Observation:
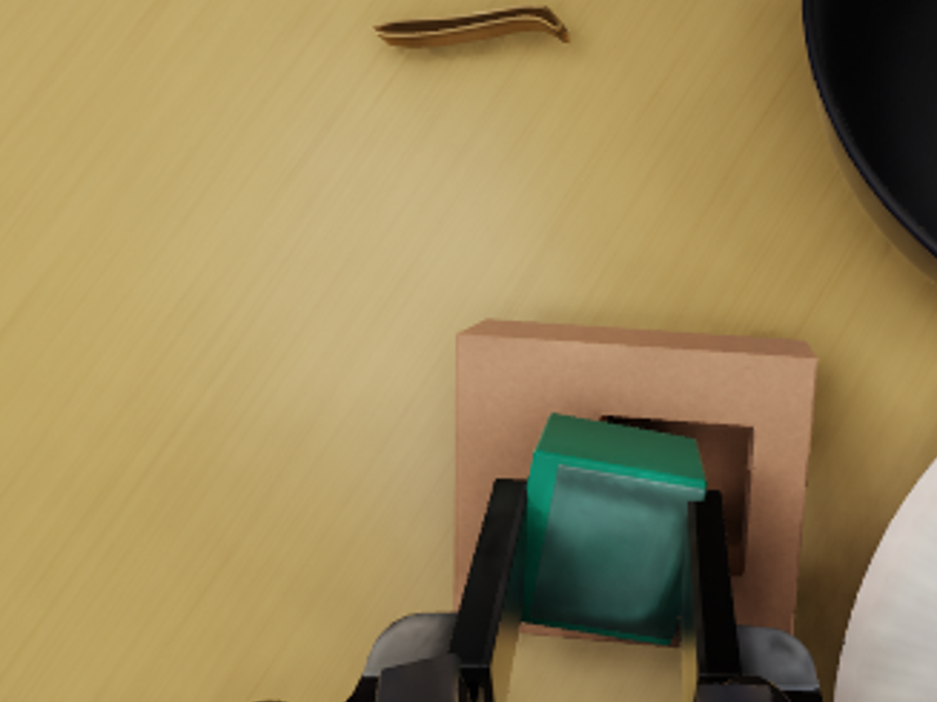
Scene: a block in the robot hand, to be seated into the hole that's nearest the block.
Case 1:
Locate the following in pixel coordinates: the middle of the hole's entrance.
[672, 497]

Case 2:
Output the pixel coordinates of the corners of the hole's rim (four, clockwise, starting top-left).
[599, 414], [756, 426], [744, 577], [592, 564]

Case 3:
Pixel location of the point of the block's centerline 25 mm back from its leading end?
[604, 552]

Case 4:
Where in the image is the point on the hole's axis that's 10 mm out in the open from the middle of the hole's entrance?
[669, 515]

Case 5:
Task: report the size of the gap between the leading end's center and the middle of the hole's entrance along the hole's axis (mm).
8.7 mm

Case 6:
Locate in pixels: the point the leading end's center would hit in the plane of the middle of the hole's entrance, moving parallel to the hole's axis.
[615, 482]

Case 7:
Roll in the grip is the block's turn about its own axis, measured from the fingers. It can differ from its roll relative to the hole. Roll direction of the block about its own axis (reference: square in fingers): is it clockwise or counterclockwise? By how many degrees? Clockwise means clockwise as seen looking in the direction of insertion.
clockwise, 8°

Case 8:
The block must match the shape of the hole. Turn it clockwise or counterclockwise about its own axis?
counterclockwise

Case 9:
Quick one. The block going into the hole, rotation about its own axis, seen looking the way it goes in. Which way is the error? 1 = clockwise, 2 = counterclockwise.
1

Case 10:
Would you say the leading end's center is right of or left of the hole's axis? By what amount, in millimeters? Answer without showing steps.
left, 14.2 mm

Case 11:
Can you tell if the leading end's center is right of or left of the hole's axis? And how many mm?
left, 14.2 mm

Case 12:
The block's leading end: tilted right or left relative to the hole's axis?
left

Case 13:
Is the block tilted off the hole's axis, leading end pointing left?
yes
